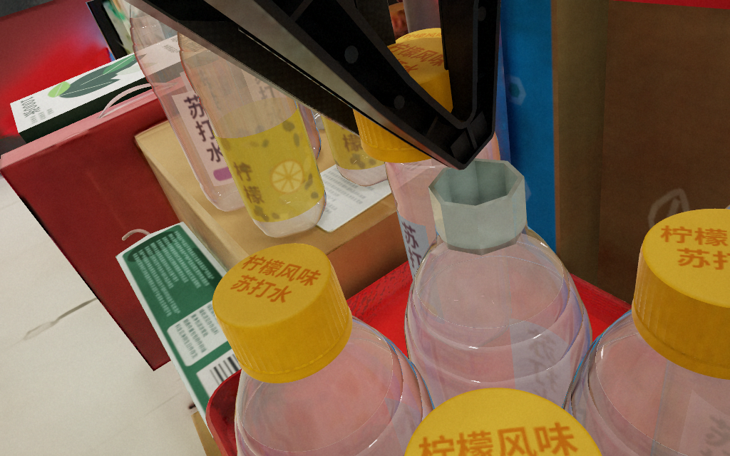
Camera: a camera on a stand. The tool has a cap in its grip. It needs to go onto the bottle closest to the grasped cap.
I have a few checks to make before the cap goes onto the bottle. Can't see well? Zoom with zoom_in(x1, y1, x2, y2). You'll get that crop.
zoom_in(290, 0, 600, 310)
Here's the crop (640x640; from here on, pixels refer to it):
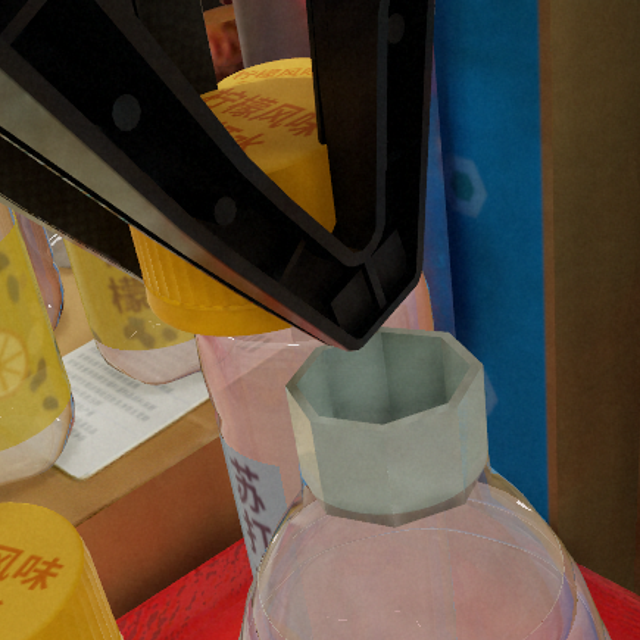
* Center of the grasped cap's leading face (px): (268, 268)
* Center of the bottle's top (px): (381, 375)
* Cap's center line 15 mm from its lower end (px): (243, 155)
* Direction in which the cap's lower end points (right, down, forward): [0.25, 0.77, 0.59]
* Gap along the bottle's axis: 18.4 mm
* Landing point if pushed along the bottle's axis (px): (290, 389)
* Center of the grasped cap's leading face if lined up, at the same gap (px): (366, 250)
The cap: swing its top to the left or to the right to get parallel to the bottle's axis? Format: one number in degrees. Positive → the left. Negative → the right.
-1
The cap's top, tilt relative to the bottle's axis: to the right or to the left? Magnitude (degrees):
Left, 1 degree
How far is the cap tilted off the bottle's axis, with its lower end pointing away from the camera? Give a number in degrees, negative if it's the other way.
1
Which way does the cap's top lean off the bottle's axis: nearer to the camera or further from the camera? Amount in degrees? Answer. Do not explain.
Nearer, 1 degree
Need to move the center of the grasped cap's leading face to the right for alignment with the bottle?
Yes
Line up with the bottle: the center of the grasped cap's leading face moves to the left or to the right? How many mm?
Right, 12.3 mm
